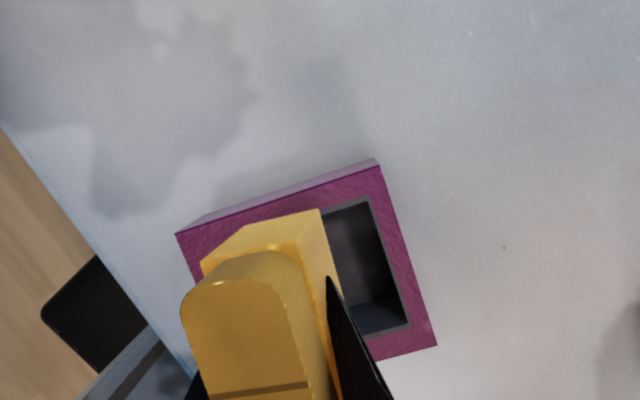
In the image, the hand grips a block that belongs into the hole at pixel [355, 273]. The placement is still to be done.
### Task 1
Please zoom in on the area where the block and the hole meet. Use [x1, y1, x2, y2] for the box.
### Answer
[100, 30, 470, 400]
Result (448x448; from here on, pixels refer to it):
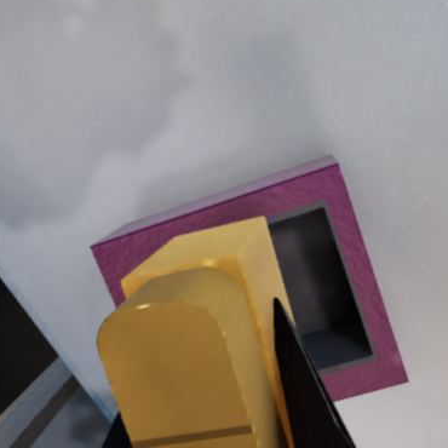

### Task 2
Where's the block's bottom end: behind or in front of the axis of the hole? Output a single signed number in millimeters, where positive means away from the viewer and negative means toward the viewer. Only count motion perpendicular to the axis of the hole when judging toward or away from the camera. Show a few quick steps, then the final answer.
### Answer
Leading end at (244, 315), hole at (309, 295)
Gap along the axis ≈ 32.7 mm
Pushed straight in, it lands at (254, 280)
Its miss has a component of 9.0 px toward the viewer
Scale that way ≈ 2.39 px/mm
Offset = 9.0 / 2.39 = 3.8 mm
=> -3.8

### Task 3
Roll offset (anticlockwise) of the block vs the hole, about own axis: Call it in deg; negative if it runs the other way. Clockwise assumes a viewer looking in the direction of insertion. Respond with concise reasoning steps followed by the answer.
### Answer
Across its leading end, its midline runs from (201, 324) to (290, 307)
Matched to the hole, that would run from (202, 327) to (289, 304)
So it's rolled about 4° clockwise
=> -4

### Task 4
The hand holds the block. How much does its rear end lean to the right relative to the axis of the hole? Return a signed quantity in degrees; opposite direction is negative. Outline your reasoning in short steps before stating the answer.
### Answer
Leading end at (244, 315)
50 mm back along its center line: (200, 415)
If it were straight, that would be at (218, 413)
The difference has a component of 18.6 px to the left
At about 4.5 px/mm, that's 18.6 / 4.5 = 4.1 mm
Its rear end leans asin(4.1 / 50) = 5° that way, so its leading end points to the right
=> -5
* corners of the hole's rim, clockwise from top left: (242, 233), (323, 206), (373, 355), (295, 376)
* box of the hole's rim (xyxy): [242, 206, 373, 376]
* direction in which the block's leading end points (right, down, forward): [0.15, -0.21, 0.97]
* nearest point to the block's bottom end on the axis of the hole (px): (311, 334)
